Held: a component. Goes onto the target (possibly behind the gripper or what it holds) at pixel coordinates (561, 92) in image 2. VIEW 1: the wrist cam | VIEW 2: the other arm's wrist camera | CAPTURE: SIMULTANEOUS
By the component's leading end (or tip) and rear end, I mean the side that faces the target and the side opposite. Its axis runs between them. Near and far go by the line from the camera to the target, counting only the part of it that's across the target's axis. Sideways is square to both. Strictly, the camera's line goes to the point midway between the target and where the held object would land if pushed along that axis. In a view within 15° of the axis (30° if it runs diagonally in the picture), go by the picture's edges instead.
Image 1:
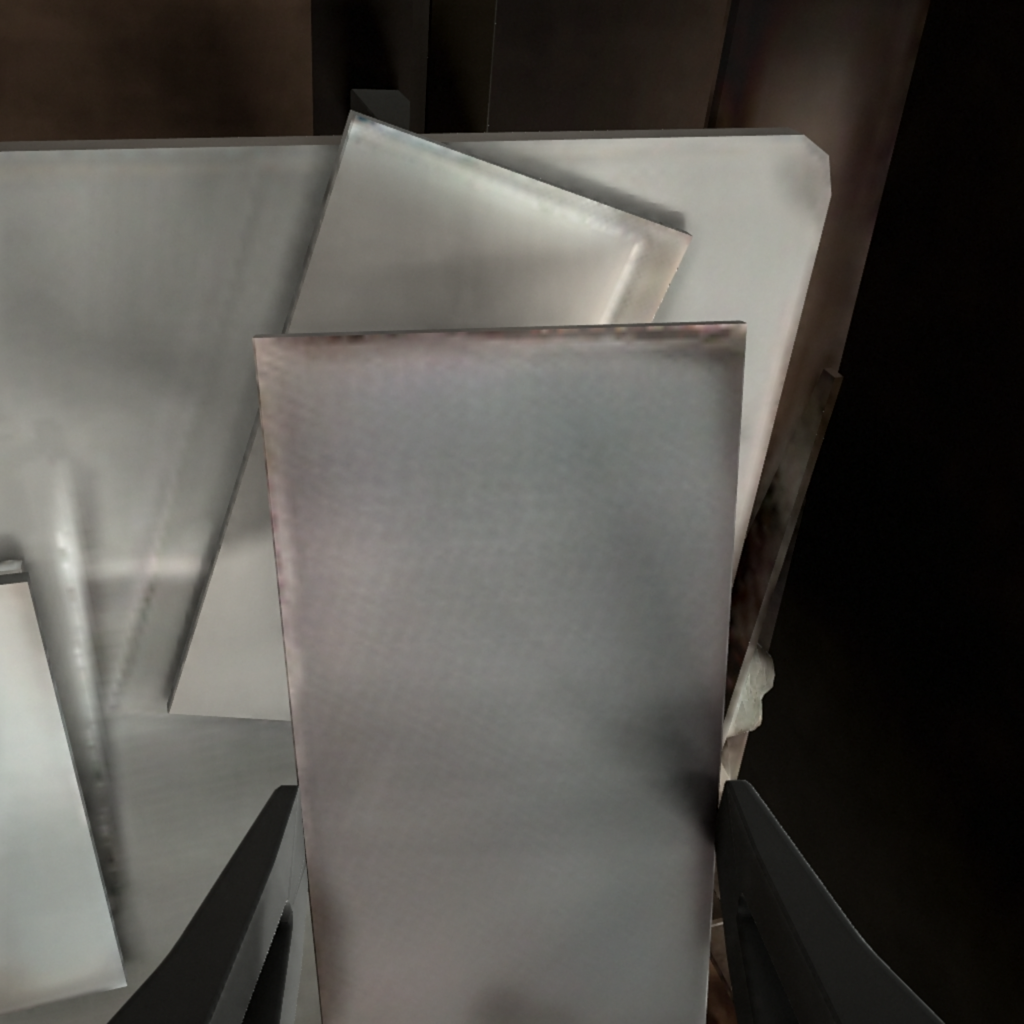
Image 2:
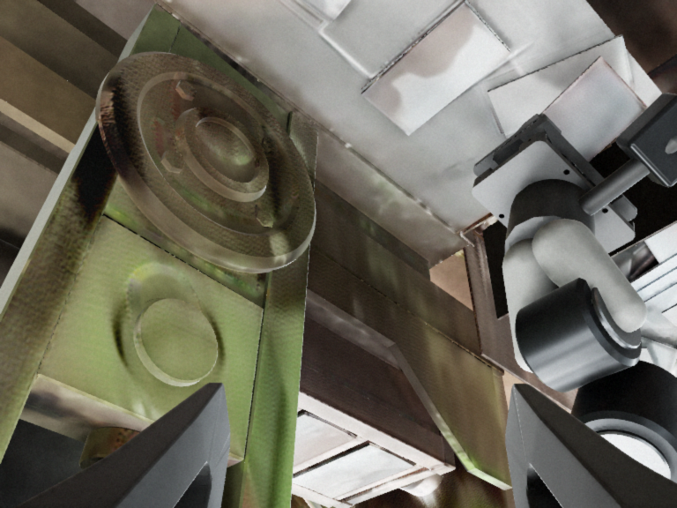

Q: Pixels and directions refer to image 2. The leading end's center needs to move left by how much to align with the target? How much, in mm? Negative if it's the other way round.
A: -7.3
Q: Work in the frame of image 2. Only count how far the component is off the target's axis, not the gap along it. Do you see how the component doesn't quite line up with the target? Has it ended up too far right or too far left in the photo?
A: It's ended up too far left.
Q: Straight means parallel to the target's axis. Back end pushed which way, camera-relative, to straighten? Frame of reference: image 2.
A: Away from the camera.
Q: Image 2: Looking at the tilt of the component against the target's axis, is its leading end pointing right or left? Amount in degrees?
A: 10.6 degrees left
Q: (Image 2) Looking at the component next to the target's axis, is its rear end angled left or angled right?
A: right
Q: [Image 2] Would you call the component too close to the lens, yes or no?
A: No
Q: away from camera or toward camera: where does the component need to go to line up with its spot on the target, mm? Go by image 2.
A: toward camera, 3.3 mm
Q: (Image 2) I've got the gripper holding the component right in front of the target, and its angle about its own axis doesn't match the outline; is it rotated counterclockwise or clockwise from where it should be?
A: It's rotated 21.0° counterclockwise from where it should be.
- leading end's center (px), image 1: (510, 728)
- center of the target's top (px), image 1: (415, 488)
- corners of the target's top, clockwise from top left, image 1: (352, 111), (696, 235), (456, 731), (165, 714)
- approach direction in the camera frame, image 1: [-0.32, -0.55, 0.77]
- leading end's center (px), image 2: (567, 134)
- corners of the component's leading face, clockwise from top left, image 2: (491, 160), (599, 55), (647, 106), (539, 205)
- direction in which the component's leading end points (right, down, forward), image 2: [0.02, -0.44, 0.90]
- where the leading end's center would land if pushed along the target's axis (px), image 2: (554, 99)
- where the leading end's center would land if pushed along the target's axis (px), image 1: (420, 524)
